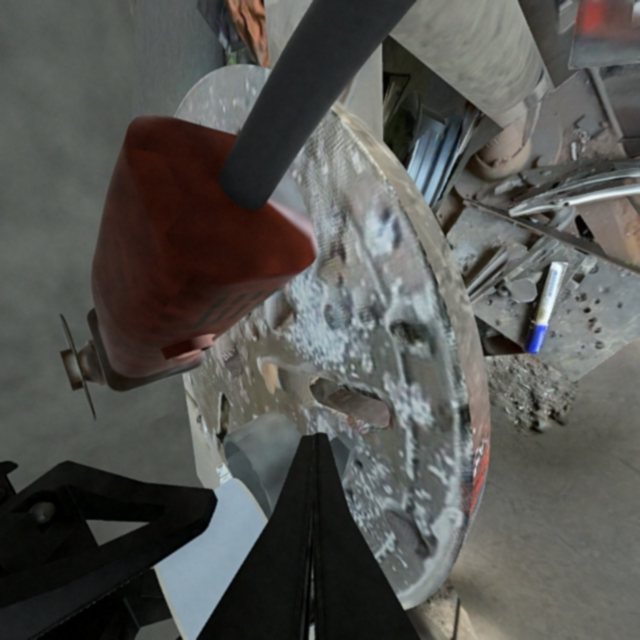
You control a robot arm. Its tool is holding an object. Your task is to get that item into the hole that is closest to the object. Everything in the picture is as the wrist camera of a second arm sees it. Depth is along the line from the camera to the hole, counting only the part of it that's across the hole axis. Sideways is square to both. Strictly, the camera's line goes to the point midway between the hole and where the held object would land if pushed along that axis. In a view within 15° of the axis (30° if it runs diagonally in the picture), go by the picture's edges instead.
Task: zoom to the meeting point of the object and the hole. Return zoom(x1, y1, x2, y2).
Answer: zoom(170, 400, 410, 640)
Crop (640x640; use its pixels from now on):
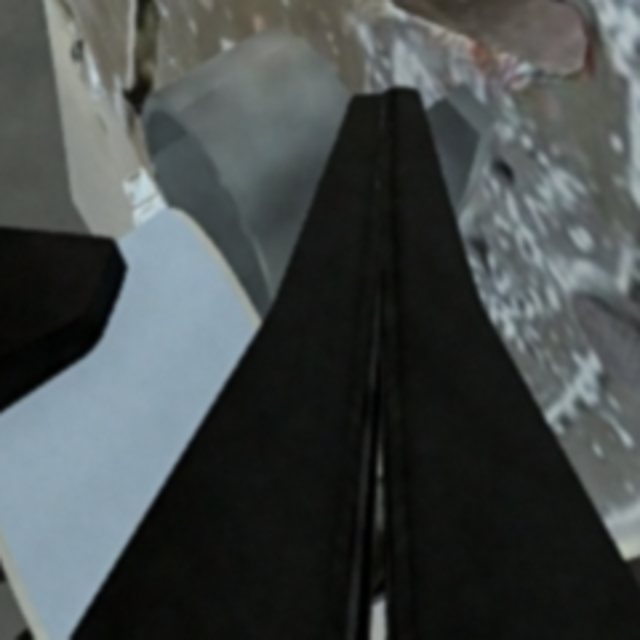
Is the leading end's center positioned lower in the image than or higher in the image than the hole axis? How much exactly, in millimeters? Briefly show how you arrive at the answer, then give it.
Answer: Leading end at (228, 307), hole at (200, 215)
Gap along the axis ≈ 1.6 mm
Pushed straight in, it lands at (237, 299)
Its miss has a component of 90.1 px down in the image
Scale that way ≈ 7.08 px/mm
Offset = 90.1 / 7.08 = 12.7 mm
Answer: 12.7 mm lower
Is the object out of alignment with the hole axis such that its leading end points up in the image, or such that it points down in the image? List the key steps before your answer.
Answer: Leading end at (228, 307)
30 mm back along its center line: (17, 502)
If it were straight, that would be at (12, 490)
The difference has a component of 13.7 px down in the image
At about 9.46 px/mm, that's 13.7 / 9.46 = 1.4 mm
Its rear end leans asin(1.4 / 30) = 3° that way, so its leading end points up in the image
Answer: up
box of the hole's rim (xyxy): [147, 108, 264, 329]
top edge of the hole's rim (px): (149, 114)
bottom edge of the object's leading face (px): (292, 423)
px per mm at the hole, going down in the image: 6.8
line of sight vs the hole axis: 77°
